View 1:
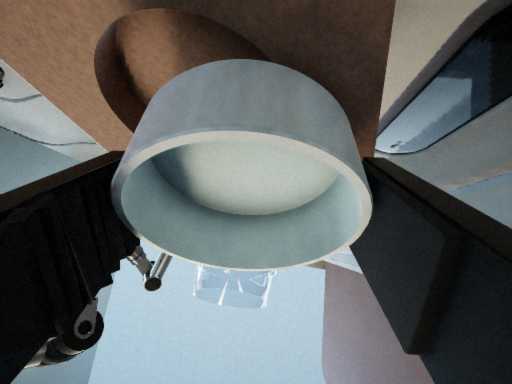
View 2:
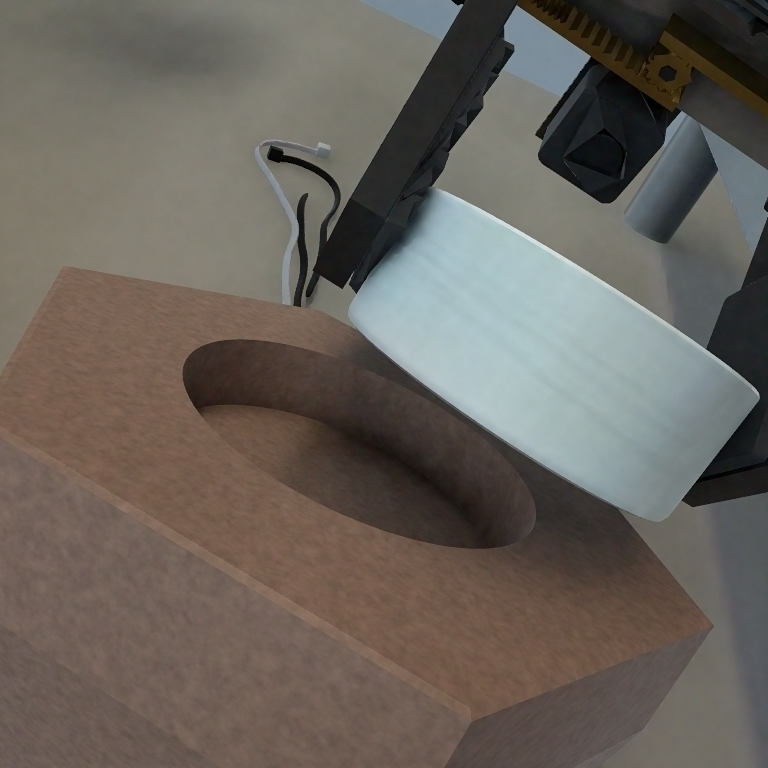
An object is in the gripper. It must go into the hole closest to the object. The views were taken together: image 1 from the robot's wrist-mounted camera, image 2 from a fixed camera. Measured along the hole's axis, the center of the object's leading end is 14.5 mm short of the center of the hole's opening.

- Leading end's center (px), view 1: [247, 156]
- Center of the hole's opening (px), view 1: [198, 115]
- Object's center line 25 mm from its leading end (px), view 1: [242, 219]
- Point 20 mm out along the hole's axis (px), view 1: [181, 158]
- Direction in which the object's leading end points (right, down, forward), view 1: [0.04, -0.79, 0.61]
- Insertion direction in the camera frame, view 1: [0.17, -0.86, 0.48]
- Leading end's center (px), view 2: [500, 413]
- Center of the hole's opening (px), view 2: [365, 430]
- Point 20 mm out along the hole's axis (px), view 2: [409, 338]
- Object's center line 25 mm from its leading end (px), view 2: [576, 299]
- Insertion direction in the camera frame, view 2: [-0.41, 0.86, 0.30]
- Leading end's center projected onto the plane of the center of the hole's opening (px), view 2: [466, 477]
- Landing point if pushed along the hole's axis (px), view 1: [254, 125]
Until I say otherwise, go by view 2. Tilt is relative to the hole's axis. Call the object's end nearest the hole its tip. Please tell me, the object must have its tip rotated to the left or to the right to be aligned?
To the right.
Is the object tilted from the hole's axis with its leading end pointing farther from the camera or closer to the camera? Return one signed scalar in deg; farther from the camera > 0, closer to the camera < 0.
-9
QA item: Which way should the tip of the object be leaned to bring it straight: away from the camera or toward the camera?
The tip should be leaned 9° away from the camera.
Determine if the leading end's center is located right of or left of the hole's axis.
Right
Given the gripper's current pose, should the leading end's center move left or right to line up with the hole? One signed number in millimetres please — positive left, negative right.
21.2
